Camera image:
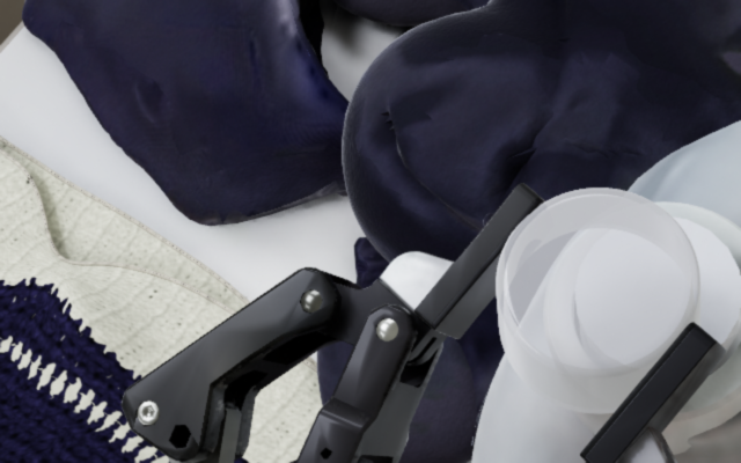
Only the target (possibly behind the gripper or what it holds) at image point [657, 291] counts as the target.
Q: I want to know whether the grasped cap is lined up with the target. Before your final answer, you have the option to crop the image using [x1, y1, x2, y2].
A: [321, 43, 741, 463]
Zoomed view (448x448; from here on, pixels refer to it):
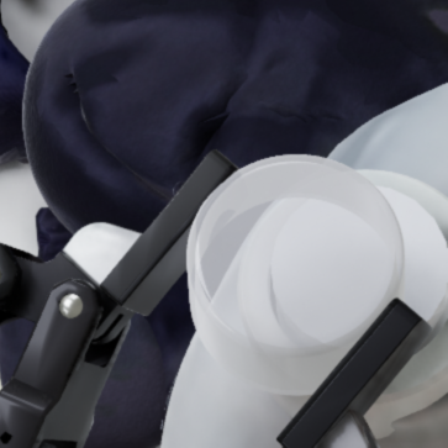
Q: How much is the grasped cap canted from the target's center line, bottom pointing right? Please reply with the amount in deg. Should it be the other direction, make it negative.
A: -3.4
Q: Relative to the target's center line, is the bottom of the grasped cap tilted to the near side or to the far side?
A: far side
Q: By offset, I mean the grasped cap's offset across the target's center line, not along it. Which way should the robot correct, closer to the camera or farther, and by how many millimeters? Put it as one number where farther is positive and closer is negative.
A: +11 mm
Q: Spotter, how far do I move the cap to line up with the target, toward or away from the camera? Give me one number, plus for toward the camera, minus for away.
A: -11 mm
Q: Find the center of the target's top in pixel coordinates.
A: (359, 265)
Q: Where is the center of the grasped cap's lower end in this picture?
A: (296, 292)
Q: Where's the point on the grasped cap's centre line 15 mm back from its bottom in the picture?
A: (295, 269)
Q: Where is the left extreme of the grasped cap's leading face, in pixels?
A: (190, 309)
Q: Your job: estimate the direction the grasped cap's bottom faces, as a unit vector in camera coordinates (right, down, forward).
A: [0.14, 0.36, 0.92]
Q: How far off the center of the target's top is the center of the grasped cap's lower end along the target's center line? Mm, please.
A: 21 mm
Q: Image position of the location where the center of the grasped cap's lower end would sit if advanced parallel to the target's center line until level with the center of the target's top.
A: (303, 322)
